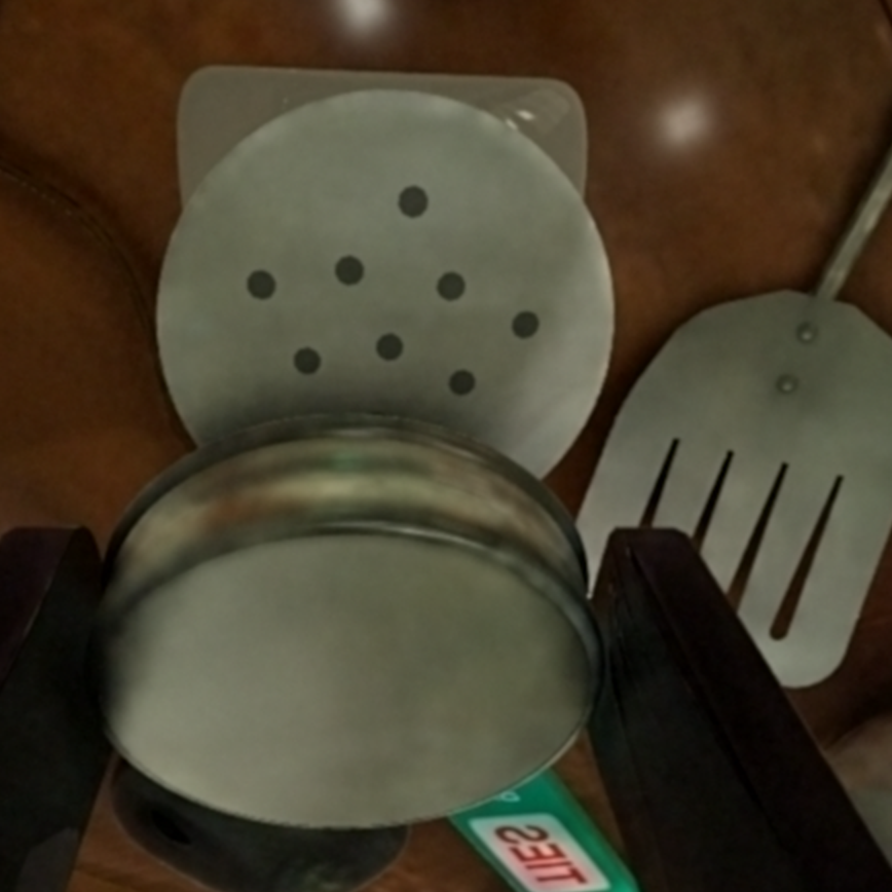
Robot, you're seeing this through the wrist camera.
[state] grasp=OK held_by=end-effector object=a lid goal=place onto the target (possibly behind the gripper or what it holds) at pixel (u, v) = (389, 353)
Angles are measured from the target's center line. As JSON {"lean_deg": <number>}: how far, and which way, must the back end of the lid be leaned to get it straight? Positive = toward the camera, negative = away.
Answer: {"lean_deg": 11}
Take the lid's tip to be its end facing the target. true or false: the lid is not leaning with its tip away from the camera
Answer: true
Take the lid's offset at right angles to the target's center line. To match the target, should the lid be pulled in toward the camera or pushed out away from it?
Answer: Pulled in
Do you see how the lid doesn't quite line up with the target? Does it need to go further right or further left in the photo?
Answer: It needs to go further right.
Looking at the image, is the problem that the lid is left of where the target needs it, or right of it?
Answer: It's left of it.
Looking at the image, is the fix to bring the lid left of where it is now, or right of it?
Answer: The fix is to bring it right.
